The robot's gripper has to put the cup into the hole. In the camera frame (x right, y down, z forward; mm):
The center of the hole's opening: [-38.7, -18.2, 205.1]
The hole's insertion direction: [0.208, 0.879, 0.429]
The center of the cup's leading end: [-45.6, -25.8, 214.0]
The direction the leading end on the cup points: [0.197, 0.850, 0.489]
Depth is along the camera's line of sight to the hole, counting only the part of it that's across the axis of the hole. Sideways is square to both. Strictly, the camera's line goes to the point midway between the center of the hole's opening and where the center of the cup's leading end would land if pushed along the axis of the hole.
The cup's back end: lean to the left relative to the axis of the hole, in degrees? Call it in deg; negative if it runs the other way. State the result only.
0

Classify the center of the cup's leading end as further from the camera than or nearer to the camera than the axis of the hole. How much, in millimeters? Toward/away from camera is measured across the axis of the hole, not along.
further, 13 mm

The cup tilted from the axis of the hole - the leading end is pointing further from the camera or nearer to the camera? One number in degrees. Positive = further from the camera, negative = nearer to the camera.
4

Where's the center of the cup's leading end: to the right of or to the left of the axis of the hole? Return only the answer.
left
